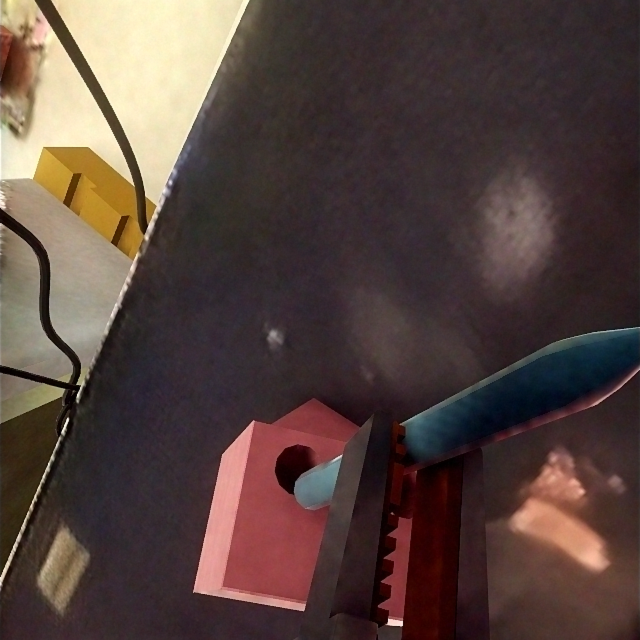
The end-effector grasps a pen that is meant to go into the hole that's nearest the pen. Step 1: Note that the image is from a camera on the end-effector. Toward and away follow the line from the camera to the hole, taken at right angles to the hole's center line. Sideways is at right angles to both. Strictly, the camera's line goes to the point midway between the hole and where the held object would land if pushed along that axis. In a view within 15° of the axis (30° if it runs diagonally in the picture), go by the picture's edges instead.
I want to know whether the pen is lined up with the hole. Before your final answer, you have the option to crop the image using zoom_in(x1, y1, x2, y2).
zoom_in(280, 420, 450, 590)
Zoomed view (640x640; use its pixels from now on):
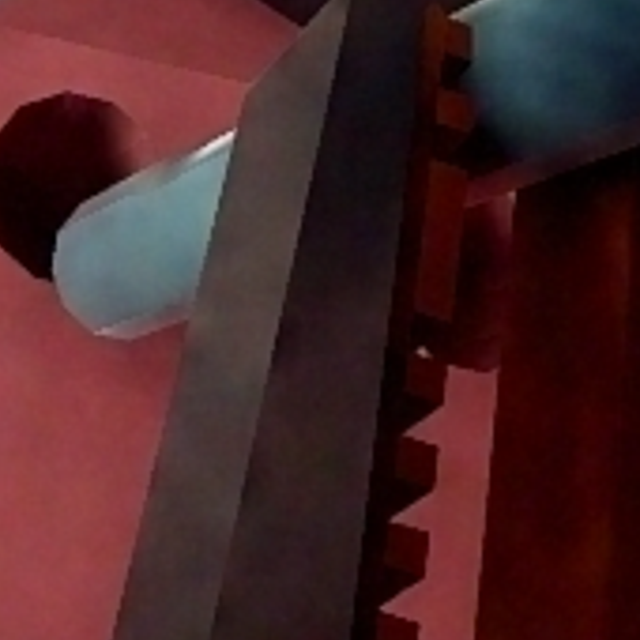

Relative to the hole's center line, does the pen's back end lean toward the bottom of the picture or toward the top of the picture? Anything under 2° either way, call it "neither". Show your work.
Leading end at (116, 267)
50 mm back along its center line: (361, 158)
If it were straight, that would be at (356, 147)
The difference has a component of 11.8 px toward the bottom of the picture
At about 17.02 px/mm, that's 11.8 / 17.02 = 0.7 mm
Its back end leans asin(0.7 / 50) = 1° that way, so its leading end points toward the top of the picture
=> neither

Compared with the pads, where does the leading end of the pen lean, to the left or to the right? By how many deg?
Left, 1°
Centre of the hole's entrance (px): (74, 188)
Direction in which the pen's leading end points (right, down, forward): [-0.31, 0.35, 0.88]
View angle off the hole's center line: 19°
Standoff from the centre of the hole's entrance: 6.8 mm
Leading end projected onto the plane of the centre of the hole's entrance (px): (91, 280)
